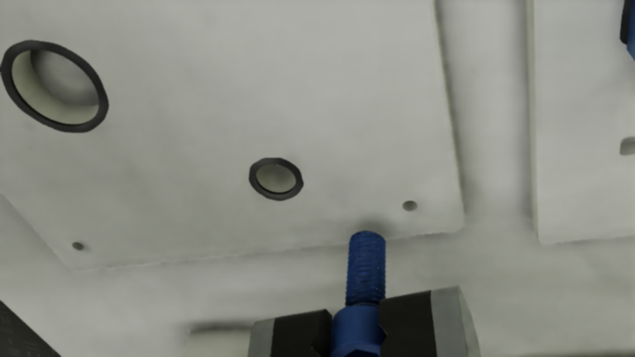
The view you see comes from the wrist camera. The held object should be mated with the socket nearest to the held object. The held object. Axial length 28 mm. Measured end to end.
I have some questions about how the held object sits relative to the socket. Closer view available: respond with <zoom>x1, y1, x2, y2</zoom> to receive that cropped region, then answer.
<zoom>220, 7, 570, 357</zoom>
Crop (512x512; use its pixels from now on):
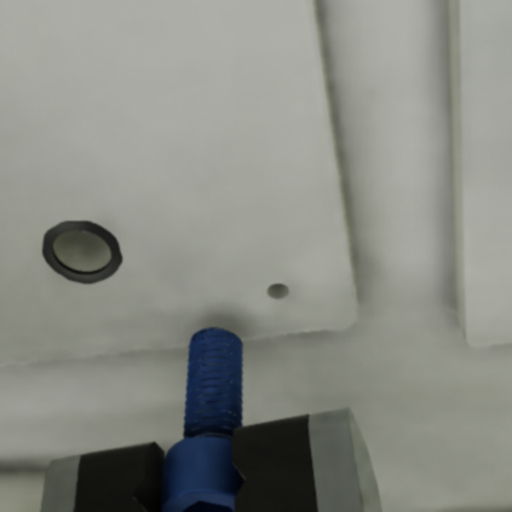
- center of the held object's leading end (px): (215, 342)
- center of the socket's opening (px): (81, 252)
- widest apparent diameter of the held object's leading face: 53 px
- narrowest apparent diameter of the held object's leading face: 33 px
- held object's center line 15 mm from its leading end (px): (213, 427)
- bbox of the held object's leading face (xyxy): [189, 325, 242, 358]
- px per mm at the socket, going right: 6.5
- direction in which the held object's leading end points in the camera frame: [0.10, -0.70, 0.70]
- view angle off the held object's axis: 51.6°
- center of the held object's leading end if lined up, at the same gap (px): (73, 283)
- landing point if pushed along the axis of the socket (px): (217, 310)

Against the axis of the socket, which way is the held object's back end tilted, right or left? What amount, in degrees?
1.2° right

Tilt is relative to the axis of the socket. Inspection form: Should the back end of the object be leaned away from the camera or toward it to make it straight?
The back end should be leaned 3.5° toward the camera.

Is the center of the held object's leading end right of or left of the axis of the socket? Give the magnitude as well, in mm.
22.4 mm right

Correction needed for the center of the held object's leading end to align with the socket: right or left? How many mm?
22.4 mm left

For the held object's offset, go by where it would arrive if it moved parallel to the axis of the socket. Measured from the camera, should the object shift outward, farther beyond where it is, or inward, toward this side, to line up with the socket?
Inward

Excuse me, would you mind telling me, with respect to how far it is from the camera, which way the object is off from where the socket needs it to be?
Too far from the camera
